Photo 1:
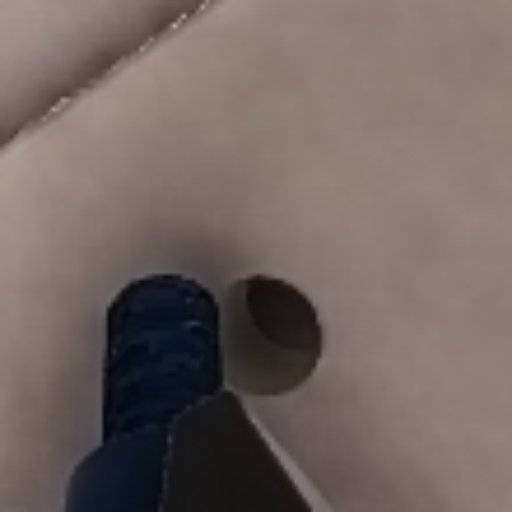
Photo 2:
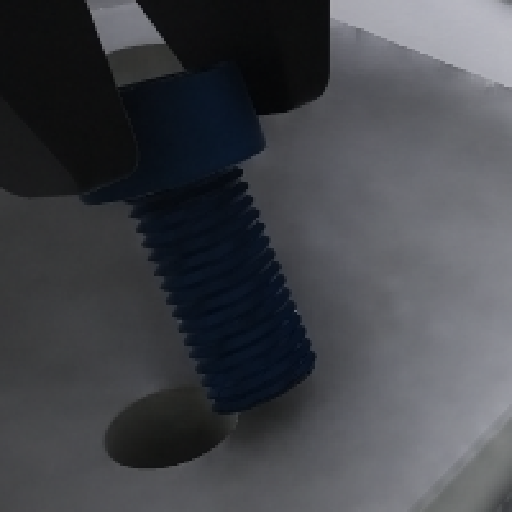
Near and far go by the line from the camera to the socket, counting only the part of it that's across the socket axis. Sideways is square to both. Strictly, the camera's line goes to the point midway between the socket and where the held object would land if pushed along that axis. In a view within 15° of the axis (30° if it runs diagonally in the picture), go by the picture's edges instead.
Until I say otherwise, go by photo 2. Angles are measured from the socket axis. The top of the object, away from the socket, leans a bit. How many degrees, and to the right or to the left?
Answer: 16.7° to the left
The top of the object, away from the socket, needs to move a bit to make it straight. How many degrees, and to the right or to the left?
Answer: 16.7° to the right
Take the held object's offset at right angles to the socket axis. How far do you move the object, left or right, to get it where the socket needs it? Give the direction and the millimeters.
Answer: 6.7 mm left
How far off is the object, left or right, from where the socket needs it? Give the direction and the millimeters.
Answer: 6.7 mm right
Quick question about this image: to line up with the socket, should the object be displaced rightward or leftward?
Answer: It should be displaced leftward.
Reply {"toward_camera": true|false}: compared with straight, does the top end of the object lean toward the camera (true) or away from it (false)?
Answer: {"toward_camera": false}
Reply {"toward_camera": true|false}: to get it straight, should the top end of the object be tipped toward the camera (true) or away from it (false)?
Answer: {"toward_camera": true}
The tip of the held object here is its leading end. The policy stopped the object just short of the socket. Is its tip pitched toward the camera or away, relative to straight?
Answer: Its tip is pitched toward the camera.
